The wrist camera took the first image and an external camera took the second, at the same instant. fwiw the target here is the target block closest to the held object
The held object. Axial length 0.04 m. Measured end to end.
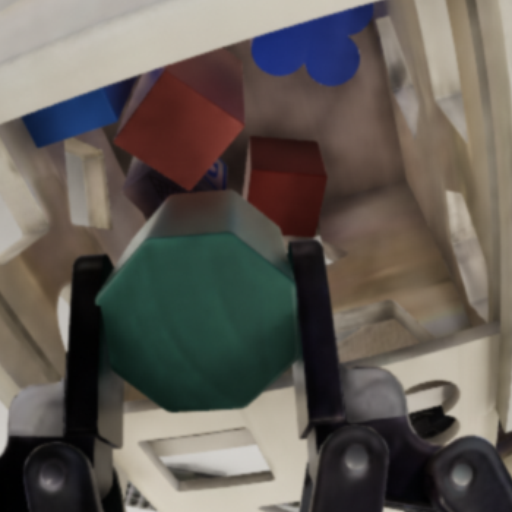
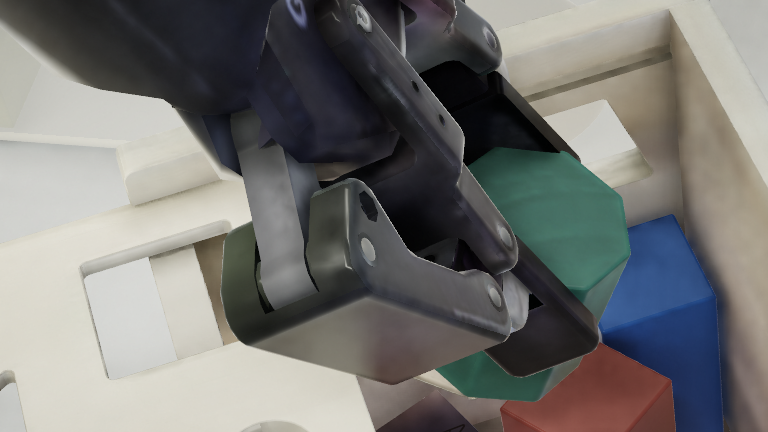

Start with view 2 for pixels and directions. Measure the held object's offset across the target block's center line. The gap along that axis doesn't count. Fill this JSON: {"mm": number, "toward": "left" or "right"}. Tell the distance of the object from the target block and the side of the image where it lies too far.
{"mm": 18.6, "toward": "left"}

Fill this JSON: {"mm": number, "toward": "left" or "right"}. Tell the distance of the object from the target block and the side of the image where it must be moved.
{"mm": 18.6, "toward": "right"}

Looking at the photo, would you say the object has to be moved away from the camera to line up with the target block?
Yes

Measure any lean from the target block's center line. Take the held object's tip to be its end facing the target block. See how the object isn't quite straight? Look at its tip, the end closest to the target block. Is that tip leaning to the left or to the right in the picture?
Left

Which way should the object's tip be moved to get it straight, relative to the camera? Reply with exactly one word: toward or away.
toward

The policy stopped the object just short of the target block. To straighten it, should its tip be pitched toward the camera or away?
Its tip should be pitched toward the camera.
